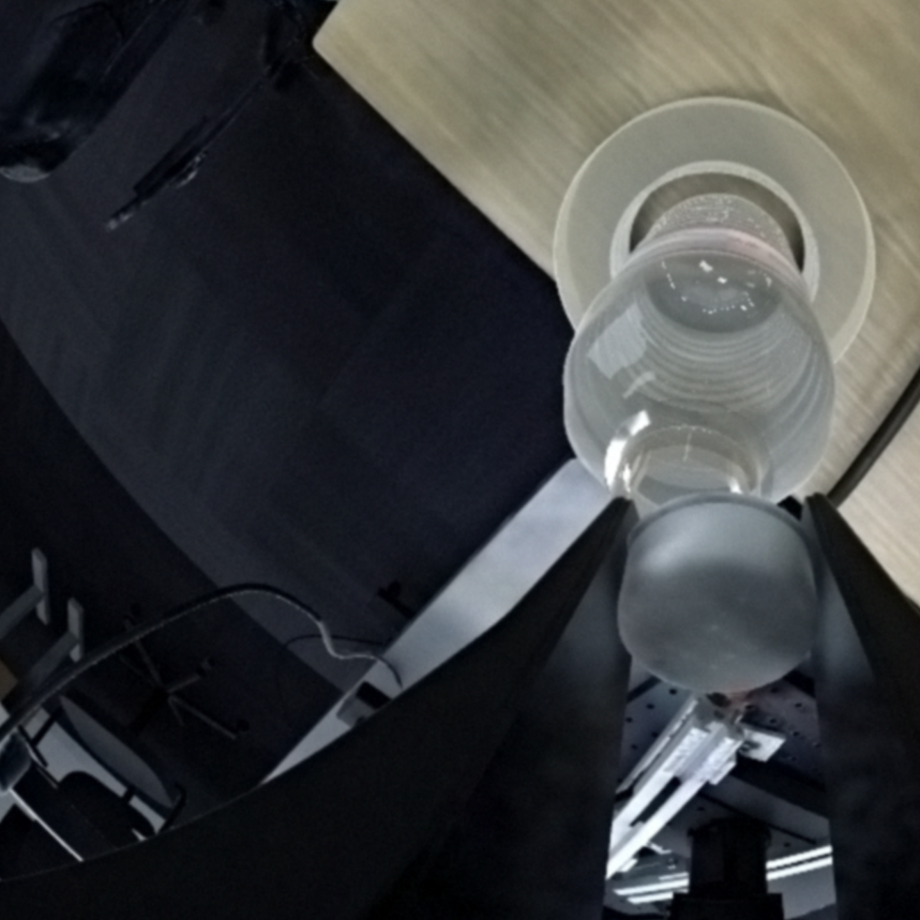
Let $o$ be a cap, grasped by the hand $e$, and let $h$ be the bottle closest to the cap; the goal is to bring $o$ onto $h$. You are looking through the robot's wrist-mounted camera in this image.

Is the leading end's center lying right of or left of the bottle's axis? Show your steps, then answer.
Leading end at (719, 573), bottle at (684, 513)
Gap along the axis ≈ 14.8 mm
Pushed straight on, it lands at (722, 515)
Its miss has a component of 37.9 px right
Scale that way ≈ 6.14 px/mm
Offset = 37.9 / 6.14 = 6.2 mm
Answer: right

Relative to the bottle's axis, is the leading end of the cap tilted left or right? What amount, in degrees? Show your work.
Leading end at (719, 573)
10 mm back along its center line: (717, 620)
If it were straight, that would be at (717, 621)
The difference has a component of 0.5 px right
At about 7.64 px/mm, that's 0.5 / 7.64 = 0.1 mm
Its back end leans asin(0.1 / 10) = 1° that way, so its leading end points left
Answer: left, 1 degree
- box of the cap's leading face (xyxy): [619, 490, 818, 643]
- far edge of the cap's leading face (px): (711, 643)
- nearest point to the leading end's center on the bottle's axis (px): (676, 571)
